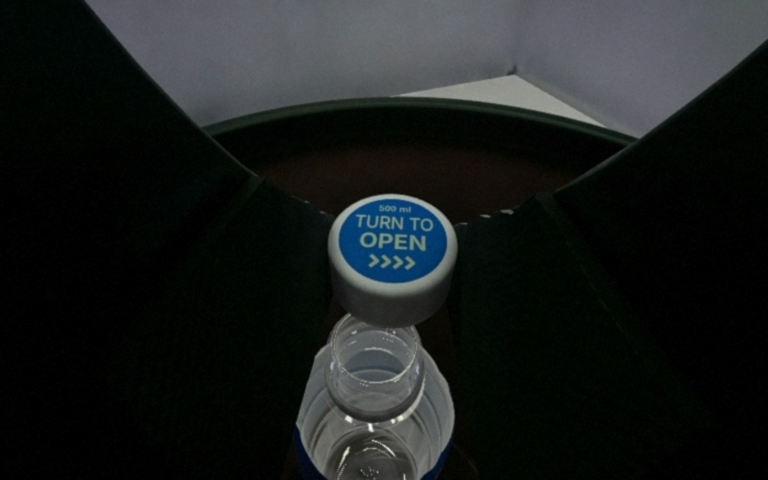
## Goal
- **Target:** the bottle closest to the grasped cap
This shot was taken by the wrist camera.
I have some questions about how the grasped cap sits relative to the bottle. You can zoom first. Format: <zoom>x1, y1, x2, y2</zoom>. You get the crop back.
<zoom>280, 190, 540, 450</zoom>
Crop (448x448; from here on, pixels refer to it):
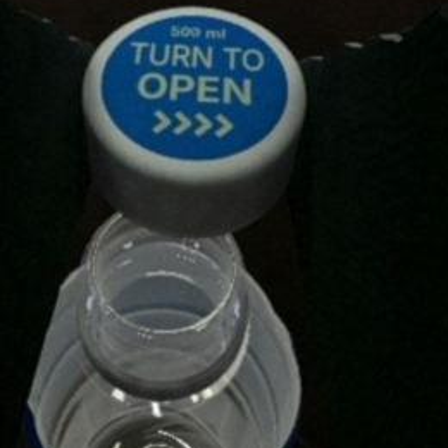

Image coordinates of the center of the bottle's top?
[164, 261]

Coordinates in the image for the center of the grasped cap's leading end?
[191, 143]

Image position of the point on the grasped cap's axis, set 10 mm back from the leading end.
[193, 103]

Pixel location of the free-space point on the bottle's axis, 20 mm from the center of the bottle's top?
[166, 188]

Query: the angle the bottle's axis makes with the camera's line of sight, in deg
28 degrees

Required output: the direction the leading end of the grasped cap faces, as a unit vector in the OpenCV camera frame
[-0.02, 0.63, 0.78]

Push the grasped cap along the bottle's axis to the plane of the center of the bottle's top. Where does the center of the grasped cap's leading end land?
[186, 207]

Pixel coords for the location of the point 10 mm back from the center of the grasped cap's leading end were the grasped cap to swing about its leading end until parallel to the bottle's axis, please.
[194, 98]

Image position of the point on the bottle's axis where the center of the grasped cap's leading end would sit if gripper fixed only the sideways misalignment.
[166, 199]

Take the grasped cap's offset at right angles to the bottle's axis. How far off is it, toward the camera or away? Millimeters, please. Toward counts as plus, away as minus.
-10.2 mm

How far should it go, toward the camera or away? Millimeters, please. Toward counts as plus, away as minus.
+10.2 mm

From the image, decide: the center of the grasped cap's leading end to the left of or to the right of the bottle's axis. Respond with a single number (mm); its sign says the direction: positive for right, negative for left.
3.1

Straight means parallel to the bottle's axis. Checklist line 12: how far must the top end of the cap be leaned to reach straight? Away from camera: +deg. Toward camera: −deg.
5°

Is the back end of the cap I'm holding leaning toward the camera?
Yes.

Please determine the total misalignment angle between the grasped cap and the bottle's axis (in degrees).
5 degrees
